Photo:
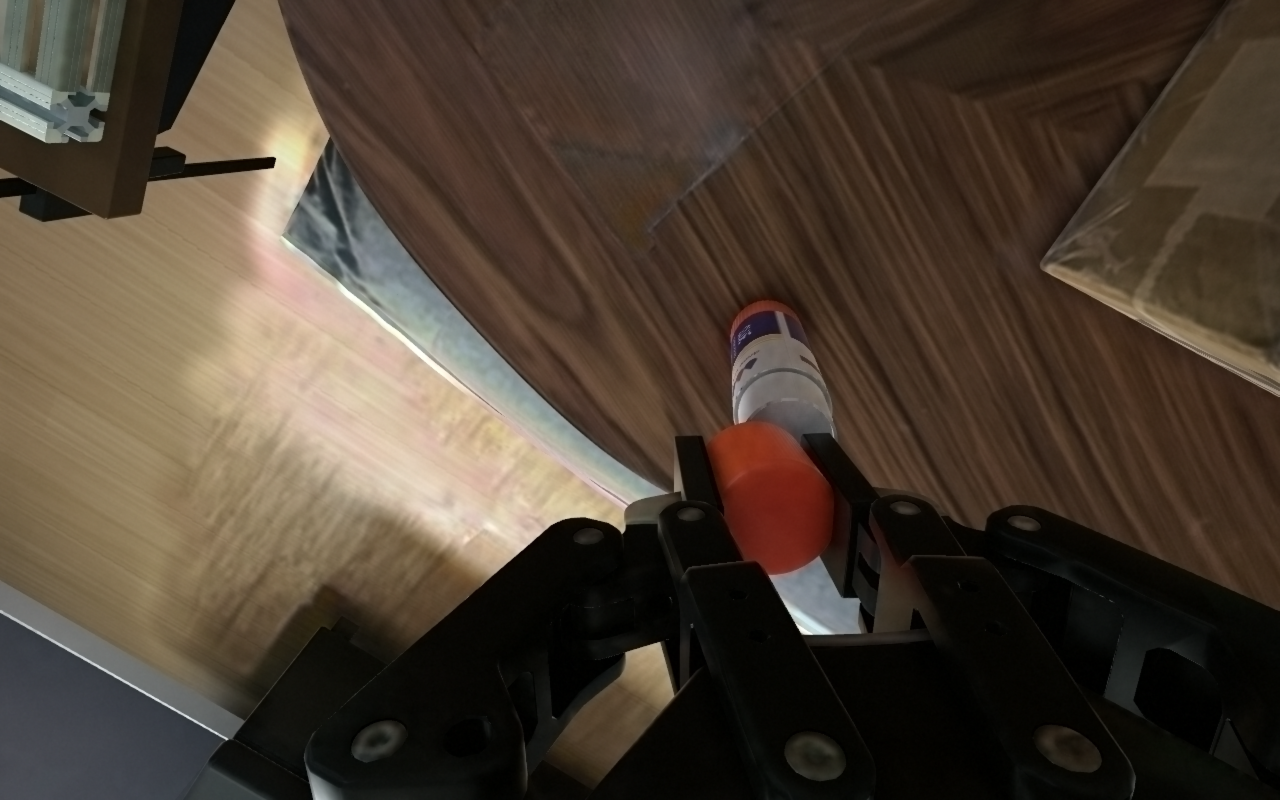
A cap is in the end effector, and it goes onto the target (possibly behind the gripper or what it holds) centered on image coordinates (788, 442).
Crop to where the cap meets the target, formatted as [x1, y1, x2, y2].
[610, 290, 910, 590]
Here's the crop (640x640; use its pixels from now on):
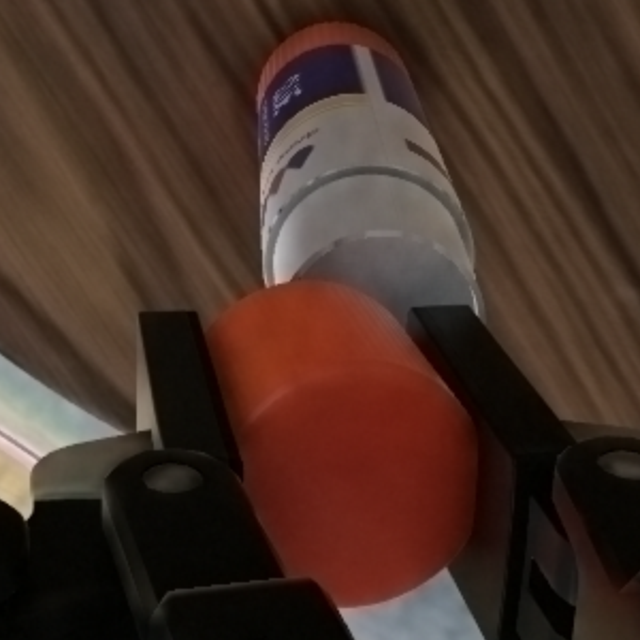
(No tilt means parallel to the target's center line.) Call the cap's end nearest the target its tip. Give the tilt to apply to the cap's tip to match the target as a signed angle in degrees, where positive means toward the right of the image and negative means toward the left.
+10°
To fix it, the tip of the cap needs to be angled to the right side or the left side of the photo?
It needs to be angled to the right side.
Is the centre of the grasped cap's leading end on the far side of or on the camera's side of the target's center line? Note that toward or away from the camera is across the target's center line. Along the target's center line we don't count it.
Far side
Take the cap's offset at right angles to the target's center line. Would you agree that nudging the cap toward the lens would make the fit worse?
No
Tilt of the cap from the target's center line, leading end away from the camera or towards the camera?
Away
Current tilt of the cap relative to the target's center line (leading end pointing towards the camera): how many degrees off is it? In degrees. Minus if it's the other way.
-3
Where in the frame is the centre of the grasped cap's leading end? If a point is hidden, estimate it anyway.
[300, 392]
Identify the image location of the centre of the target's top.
[380, 325]
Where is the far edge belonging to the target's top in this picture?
[392, 415]
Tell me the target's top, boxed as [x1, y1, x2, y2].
[277, 229, 485, 416]
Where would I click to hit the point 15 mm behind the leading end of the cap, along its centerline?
[330, 447]
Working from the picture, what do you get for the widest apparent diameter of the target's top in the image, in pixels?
208
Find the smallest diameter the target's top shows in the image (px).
185
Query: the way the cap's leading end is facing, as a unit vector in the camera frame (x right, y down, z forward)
[-0.05, -0.28, 0.96]
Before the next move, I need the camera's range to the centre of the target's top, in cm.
17.6 cm
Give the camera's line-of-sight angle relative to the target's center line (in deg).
25
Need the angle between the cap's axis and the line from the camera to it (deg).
25
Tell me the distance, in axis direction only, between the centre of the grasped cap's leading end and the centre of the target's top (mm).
7.5
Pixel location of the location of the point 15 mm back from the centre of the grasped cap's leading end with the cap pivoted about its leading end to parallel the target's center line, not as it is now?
[306, 458]
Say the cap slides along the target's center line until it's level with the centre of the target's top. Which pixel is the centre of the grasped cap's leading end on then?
[298, 362]
